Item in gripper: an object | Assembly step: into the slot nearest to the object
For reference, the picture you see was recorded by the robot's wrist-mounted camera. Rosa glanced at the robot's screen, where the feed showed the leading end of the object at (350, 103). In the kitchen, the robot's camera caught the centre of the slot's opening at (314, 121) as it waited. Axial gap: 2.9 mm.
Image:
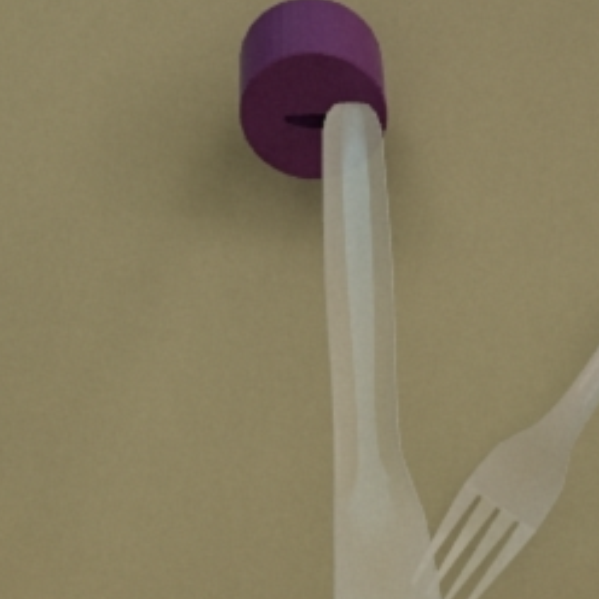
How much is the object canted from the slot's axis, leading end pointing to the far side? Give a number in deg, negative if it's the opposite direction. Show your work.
If it were straight, the object would be seen about 38° from end-on
It's seen about 34° from end-on
Its back end leans 38 - 34 = 4° to the near side, so its leading end points to the far side
So: 4
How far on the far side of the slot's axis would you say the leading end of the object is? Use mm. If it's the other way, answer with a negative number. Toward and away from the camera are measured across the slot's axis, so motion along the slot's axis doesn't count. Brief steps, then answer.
Leading end at (350, 103), slot at (314, 121)
Gap along the axis ≈ 2.9 mm
Pushed straight in, it lands at (349, 93)
Its miss has a component of 26.1 px to the near side
Scale that way ≈ 4.22 px/mm
Offset = 26.1 / 4.22 = 6.2 mm
So: -6.2
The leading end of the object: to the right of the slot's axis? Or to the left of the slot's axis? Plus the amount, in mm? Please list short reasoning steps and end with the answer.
Leading end at (350, 103), slot at (314, 121)
Gap along the axis ≈ 2.9 mm
Pushed straight in, it lands at (349, 93)
Its miss has a component of 37.2 px right
Scale that way ≈ 4.79 px/mm
Offset = 37.2 / 4.79 = 7.8 mm
So: 7.8 mm right
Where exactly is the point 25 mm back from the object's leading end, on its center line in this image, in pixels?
(355, 186)
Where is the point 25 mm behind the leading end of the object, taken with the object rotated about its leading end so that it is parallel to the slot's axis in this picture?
(357, 194)
